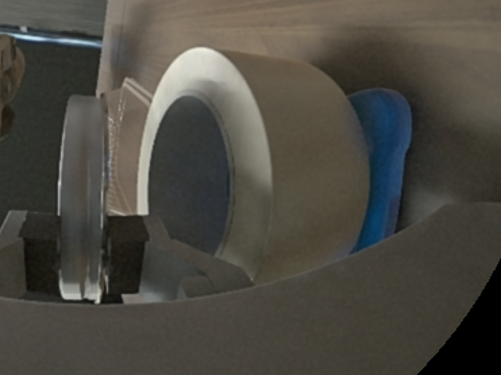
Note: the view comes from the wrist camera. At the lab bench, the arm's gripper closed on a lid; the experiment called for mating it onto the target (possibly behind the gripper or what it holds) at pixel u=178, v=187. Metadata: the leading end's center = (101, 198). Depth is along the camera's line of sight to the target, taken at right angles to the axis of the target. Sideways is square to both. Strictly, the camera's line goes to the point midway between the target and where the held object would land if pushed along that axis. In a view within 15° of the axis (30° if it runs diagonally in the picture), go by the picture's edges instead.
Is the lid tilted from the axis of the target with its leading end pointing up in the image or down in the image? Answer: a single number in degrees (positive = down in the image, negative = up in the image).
-1
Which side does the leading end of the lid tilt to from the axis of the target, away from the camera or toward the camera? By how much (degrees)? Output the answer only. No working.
toward, 8 degrees
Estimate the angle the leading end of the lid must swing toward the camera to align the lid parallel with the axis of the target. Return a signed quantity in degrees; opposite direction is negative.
-8
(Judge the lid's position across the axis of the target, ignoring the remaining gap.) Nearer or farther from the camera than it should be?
farther
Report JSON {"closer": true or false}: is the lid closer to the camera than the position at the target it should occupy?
{"closer": false}
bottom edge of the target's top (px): (171, 318)
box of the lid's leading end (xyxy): [95, 92, 111, 303]
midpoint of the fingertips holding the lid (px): (83, 232)
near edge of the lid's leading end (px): (111, 201)
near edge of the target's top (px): (270, 176)
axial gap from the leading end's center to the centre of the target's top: 31 mm
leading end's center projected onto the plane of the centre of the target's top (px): (172, 198)
